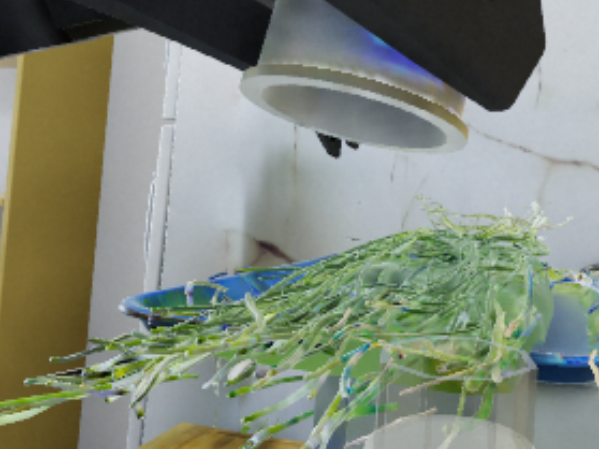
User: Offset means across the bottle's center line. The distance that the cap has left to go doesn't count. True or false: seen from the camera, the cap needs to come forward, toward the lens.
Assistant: False
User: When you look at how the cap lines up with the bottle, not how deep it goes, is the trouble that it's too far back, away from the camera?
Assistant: No
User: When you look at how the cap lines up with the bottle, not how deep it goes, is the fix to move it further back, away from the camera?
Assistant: Yes
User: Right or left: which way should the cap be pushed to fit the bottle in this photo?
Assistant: It should be pushed to the right.
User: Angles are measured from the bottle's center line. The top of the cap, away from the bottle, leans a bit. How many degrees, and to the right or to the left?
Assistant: 9° to the right
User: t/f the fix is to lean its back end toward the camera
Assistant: true
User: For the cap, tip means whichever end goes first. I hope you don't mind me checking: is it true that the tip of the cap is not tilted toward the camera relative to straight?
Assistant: No
